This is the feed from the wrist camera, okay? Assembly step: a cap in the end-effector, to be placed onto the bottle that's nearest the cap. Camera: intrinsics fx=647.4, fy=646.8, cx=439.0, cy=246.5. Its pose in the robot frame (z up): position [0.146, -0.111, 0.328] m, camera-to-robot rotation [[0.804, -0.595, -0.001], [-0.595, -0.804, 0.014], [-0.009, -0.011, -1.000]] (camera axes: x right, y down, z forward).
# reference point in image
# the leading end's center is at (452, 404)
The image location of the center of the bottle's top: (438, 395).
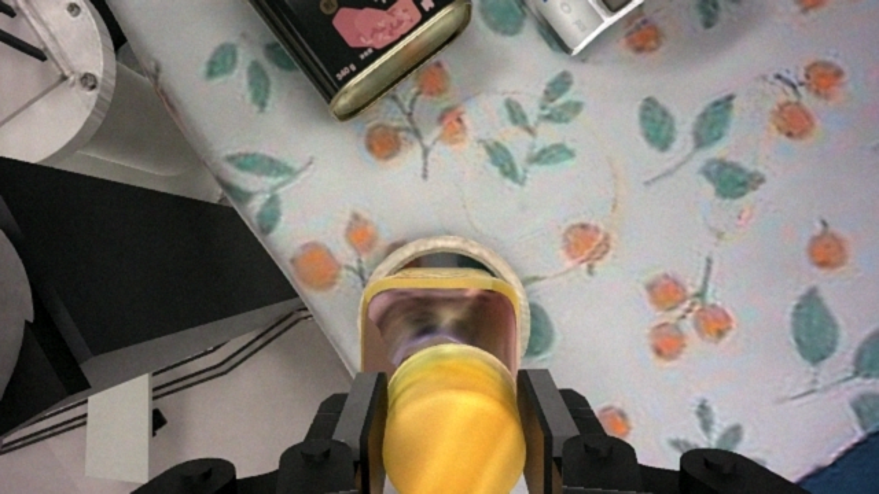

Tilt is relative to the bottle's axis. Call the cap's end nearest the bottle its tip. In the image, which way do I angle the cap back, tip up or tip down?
Tip down
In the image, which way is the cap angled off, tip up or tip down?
Tip up
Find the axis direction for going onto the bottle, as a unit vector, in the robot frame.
[0.00, 0.00, -1.00]
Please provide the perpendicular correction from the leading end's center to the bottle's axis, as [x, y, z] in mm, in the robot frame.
[-2.8, 2.1, 0.0]
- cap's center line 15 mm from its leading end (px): (453, 439)
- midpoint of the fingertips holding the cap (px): (453, 420)
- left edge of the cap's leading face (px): (385, 404)
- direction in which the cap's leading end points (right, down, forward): [0.00, -0.28, 0.96]
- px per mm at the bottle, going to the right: 3.9
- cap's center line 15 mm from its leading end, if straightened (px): (453, 420)
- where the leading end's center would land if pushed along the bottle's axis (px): (451, 396)
